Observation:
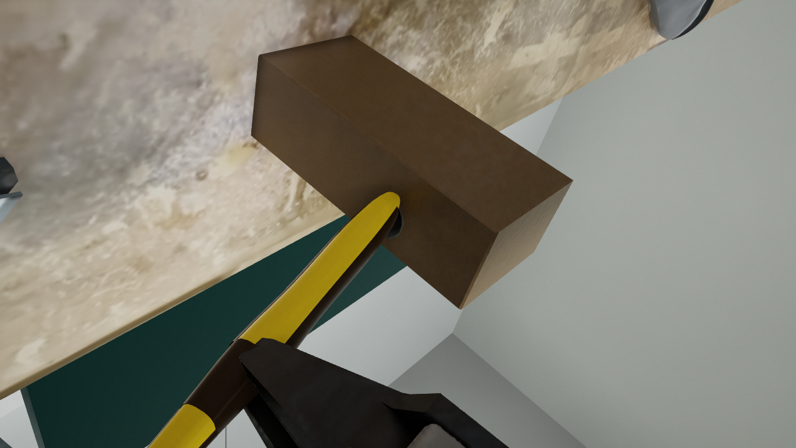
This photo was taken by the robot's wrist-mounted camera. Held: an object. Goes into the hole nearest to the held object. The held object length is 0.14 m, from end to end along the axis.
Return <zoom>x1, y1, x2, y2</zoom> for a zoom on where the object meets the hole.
<zoom>270, 110, 470, 310</zoom>
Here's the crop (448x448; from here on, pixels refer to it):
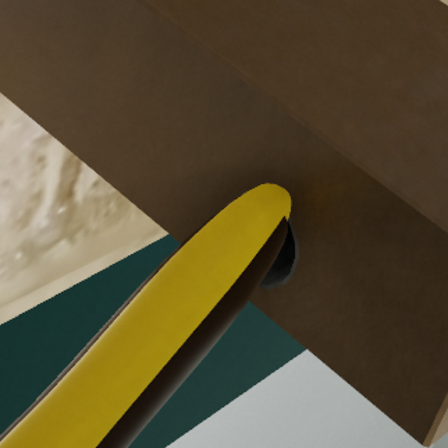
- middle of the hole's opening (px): (261, 239)
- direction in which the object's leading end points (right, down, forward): [0.42, -0.51, 0.75]
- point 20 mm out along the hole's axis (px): (148, 300)
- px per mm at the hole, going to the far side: 5.1
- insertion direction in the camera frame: [0.65, -0.37, 0.66]
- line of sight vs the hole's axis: 49.1 degrees
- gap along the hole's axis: 2 mm
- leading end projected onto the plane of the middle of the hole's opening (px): (289, 194)
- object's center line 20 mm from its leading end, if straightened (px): (161, 260)
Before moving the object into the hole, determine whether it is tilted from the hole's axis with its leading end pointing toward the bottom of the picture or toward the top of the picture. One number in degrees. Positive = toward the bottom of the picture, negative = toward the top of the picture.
-13.6
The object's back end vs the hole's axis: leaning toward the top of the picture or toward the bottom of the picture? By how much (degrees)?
13.6 degrees down
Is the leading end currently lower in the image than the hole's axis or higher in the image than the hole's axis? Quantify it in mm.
3 mm higher
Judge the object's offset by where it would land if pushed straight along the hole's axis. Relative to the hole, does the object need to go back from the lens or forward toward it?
Back from the lens, 9 mm.
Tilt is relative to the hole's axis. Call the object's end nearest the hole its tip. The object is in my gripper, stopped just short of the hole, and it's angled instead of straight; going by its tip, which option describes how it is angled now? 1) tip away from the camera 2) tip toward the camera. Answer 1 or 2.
1
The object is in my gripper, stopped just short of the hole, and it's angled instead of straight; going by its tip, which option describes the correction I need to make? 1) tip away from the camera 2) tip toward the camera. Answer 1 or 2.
2
